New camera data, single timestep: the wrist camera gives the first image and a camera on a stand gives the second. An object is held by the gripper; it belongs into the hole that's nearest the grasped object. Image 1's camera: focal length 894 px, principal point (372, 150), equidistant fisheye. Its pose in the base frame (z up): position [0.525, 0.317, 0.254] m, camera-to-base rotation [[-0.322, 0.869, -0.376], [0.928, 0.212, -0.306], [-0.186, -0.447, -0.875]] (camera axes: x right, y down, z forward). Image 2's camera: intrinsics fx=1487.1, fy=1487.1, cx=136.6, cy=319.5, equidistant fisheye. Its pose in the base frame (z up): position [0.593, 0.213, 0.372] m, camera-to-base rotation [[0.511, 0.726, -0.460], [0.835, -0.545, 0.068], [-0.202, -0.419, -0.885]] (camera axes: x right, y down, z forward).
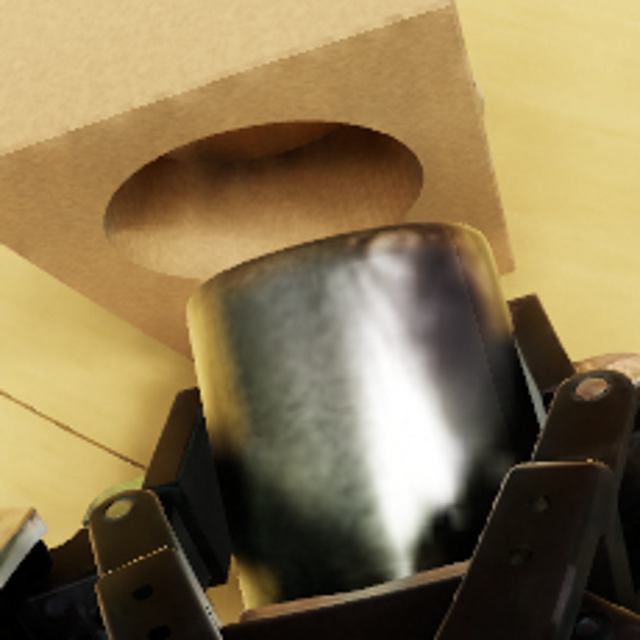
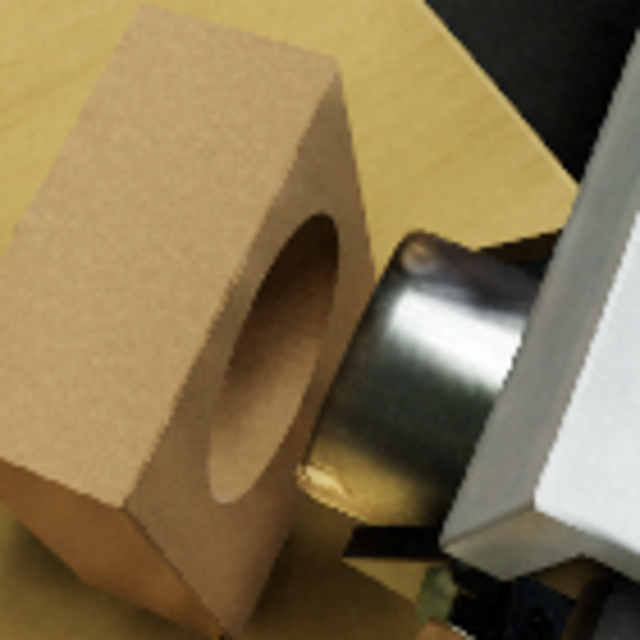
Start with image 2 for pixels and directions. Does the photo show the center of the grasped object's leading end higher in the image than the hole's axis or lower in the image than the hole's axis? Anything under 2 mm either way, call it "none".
higher
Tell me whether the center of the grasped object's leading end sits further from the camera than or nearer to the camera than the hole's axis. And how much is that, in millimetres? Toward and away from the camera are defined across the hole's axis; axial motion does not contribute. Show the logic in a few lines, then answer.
Image 2: leading end at (351, 354), hole at (277, 359)
Image 1: leading end at (335, 267), hole at (266, 211)
Let g be the gap along the axis, d the offset away from image 2's camera, and s the offset downward in image 2
s ≈ -5.8 mm
In image 2 it looks 13.3 mm out along the axis: 0.97 g + 0.26 d = 13.3
In image 1 it looks 10.7 mm across the axis (right is positive): 0.53 d - 0.85 s = 10.7
Solving: g = 10.8 mm, d = 10.9 mm
Answer: further, 10.9 mm
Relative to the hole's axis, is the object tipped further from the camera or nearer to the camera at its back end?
further
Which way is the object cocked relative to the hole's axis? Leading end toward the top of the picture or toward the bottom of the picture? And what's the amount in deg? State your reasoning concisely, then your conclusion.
Leading end at (351, 354)
20 mm back along its center line: (442, 396)
If it were straight, that would be at (444, 388)
The difference has a component of 8.1 px toward the bottom of the picture
At about 5.1 px/mm, that's 8.1 / 5.1 = 1.6 mm
Its back end leans asin(1.6 / 20) = 5° that way, so its leading end points toward the top of the picture
Answer: up, 5°
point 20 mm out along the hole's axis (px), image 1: (285, 313)
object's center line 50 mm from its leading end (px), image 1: (399, 532)
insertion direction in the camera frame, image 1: [-0.22, -0.85, 0.48]
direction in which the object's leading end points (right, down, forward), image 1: [-0.23, -0.92, 0.31]
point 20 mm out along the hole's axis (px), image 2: (373, 394)
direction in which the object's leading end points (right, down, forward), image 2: [-0.89, -0.41, 0.19]
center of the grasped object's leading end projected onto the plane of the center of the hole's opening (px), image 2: (301, 336)
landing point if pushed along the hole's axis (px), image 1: (323, 215)
